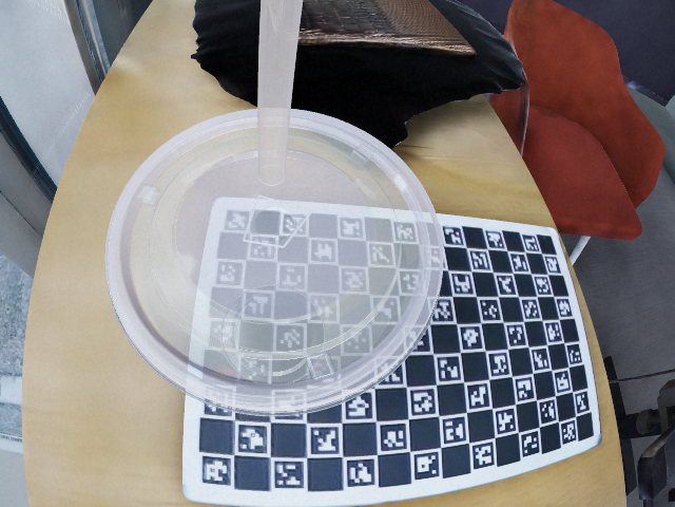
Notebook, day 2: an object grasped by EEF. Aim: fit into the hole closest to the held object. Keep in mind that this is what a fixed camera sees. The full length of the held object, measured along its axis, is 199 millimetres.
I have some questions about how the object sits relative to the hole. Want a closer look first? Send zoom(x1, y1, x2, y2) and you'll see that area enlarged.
zoom(110, 60, 370, 320)
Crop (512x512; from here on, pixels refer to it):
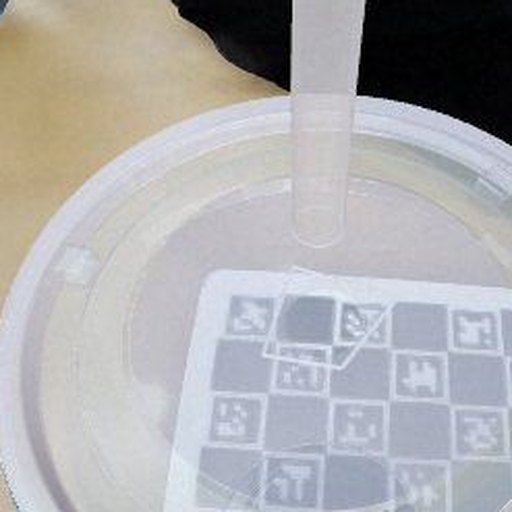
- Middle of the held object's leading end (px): (318, 226)
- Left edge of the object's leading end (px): (291, 226)
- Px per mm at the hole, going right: 7.0
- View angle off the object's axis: 40°
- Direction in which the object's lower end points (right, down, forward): [-0.17, 0.45, 0.88]

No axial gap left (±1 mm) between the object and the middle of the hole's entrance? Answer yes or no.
No
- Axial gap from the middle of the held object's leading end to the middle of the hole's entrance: 22.6 mm
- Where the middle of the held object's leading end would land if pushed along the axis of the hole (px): (319, 331)

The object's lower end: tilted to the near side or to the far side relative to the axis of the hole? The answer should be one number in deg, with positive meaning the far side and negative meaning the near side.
0

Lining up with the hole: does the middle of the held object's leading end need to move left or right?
Right

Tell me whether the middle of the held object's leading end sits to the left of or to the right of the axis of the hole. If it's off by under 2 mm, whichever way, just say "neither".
neither

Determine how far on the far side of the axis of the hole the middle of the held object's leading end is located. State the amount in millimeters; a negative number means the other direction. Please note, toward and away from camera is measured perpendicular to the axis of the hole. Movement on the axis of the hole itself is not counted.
-3.5

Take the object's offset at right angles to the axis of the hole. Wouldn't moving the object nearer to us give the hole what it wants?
No

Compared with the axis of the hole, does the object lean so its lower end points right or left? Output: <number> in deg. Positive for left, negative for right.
1

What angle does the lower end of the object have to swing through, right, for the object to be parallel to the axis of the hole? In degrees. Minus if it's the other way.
1
